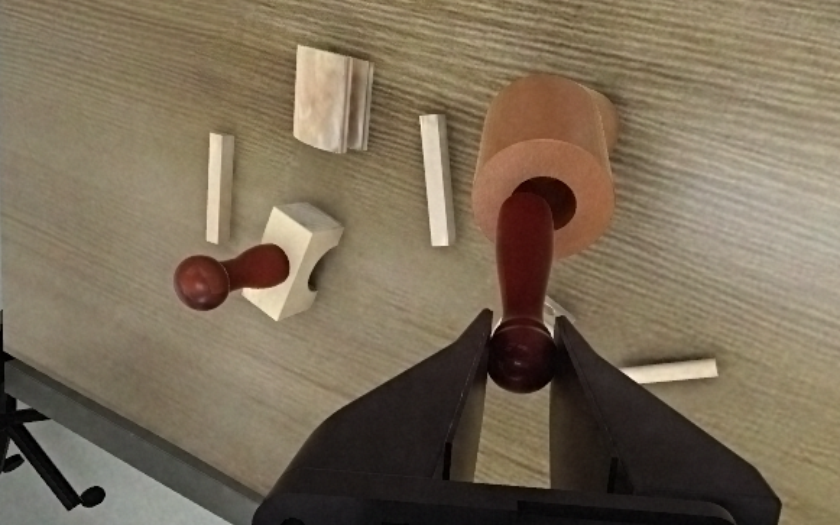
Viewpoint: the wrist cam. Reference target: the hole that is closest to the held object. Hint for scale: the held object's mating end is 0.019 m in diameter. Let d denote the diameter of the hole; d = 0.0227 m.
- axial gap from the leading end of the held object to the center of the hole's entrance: 1 mm
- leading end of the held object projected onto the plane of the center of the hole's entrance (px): [525, 211]
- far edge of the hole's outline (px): [541, 232]
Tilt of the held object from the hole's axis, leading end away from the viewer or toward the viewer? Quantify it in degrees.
0°
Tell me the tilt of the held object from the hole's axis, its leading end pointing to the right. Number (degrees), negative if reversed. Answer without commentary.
0
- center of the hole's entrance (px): [542, 205]
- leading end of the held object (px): [525, 213]
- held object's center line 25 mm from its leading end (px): [523, 260]
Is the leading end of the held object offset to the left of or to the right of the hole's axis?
left
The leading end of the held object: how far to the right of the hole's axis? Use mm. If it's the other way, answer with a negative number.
-6
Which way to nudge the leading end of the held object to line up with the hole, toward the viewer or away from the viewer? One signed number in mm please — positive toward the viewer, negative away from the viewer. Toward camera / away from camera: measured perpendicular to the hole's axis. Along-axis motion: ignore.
2
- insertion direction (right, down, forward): [0.03, -0.64, 0.77]
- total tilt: 0°
